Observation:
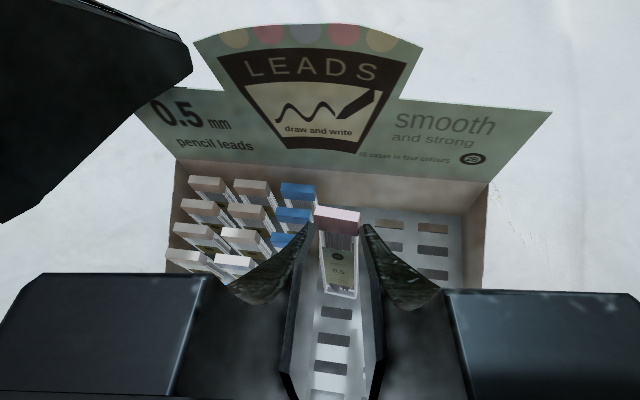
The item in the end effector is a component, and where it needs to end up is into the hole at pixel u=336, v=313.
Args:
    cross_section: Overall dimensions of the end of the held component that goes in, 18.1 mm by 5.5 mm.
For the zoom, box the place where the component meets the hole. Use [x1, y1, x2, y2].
[270, 210, 390, 330]
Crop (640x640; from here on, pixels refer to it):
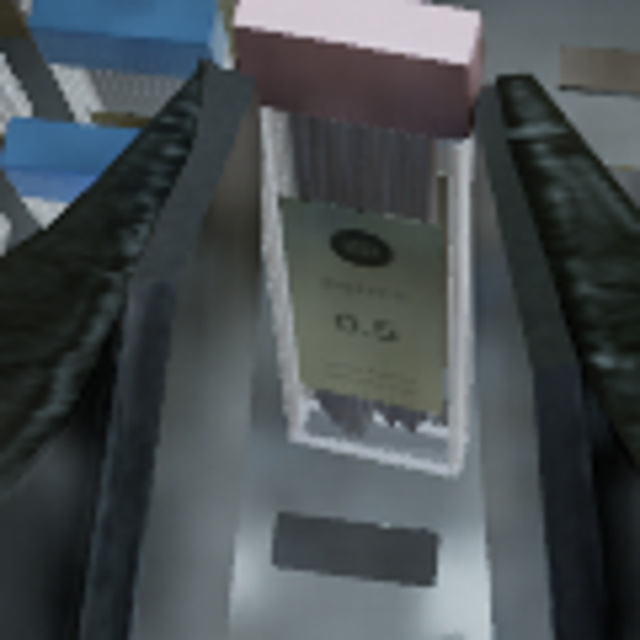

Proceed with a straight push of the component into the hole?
No. Swing the component's back end 15° down in the image, pivoting on its lower end. Roll it 6° counterclockwise, as seen from its back end. Move the component 3 mm left and 10 mm down in the image. Then guide it straight in.

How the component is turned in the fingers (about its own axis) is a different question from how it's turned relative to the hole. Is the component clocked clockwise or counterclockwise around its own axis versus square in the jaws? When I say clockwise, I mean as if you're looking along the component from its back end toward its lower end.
Clockwise
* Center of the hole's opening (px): (355, 549)
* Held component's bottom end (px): (379, 438)
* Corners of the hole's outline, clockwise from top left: (275, 510), (441, 531), (436, 589), (268, 567)
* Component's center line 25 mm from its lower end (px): (373, 325)
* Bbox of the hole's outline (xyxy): [268, 510, 441, 589]
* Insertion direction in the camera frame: [0.08, 0.41, 0.91]
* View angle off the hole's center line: 7°
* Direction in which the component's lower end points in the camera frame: [0.07, 0.63, 0.78]
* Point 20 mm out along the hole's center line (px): (347, 524)
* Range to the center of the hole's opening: 21.2 cm

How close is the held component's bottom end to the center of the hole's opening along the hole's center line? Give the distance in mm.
Hard to tell from nearly end-on: about 0 to 14 mm. A look from the side would help.
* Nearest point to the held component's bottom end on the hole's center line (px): (352, 541)
